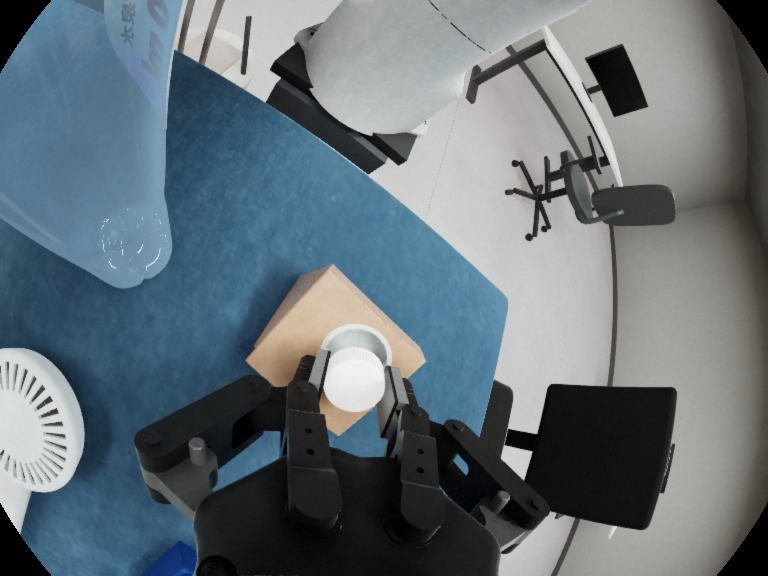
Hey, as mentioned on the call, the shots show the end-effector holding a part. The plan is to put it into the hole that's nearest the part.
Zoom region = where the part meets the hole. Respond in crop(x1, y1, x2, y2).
crop(310, 300, 420, 410)
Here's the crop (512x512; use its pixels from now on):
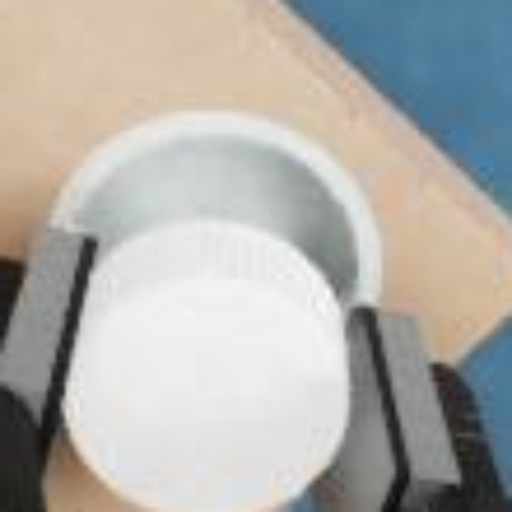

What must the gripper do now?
It's lined up and straight, so slide it straight in.

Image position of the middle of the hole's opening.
(212, 271)

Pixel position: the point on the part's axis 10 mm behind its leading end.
(206, 386)

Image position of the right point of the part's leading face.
(343, 353)

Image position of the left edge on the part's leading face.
(69, 334)

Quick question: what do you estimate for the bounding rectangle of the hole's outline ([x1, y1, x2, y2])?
[66, 133, 358, 397]

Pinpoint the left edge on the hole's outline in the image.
(66, 258)

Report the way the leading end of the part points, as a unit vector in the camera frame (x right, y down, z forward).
[-0.08, -0.19, 0.98]

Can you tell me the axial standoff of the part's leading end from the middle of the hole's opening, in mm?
17.0 mm

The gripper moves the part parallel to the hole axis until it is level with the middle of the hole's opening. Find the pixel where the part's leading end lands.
(211, 283)
